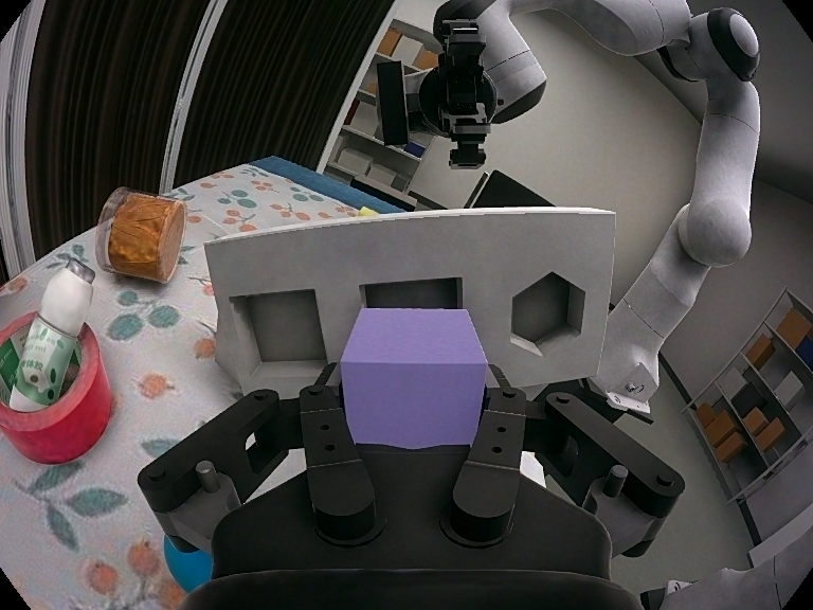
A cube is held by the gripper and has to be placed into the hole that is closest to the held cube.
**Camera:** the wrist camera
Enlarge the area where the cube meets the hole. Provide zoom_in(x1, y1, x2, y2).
zoom_in(280, 240, 540, 500)
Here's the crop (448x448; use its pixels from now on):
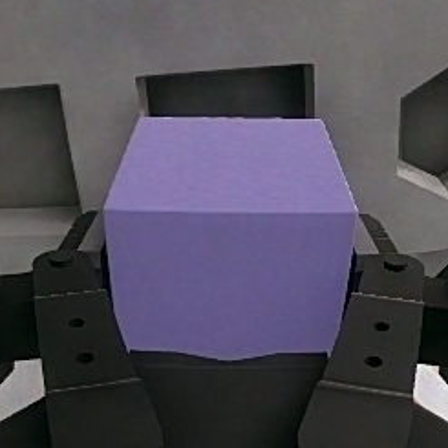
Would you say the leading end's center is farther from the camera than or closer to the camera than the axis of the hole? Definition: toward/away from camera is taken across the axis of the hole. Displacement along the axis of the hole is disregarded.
Farther
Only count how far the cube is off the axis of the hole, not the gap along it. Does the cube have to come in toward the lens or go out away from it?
in
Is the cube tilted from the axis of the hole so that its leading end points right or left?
Right
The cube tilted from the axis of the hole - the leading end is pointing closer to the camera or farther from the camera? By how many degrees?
Closer, 1°
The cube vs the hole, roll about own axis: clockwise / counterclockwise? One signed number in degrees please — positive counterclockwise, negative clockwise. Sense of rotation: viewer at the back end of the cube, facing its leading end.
-5
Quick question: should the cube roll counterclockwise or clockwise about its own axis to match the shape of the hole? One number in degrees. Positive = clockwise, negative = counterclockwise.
-5
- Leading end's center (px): (229, 198)
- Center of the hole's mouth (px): (230, 151)
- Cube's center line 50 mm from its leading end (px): (228, 310)
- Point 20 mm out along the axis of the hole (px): (232, 182)
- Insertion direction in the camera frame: [-0.01, -0.33, 0.94]
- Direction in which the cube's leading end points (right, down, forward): [0.02, -0.35, 0.94]
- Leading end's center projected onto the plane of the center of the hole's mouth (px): (228, 183)
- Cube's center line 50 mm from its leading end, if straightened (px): (235, 307)
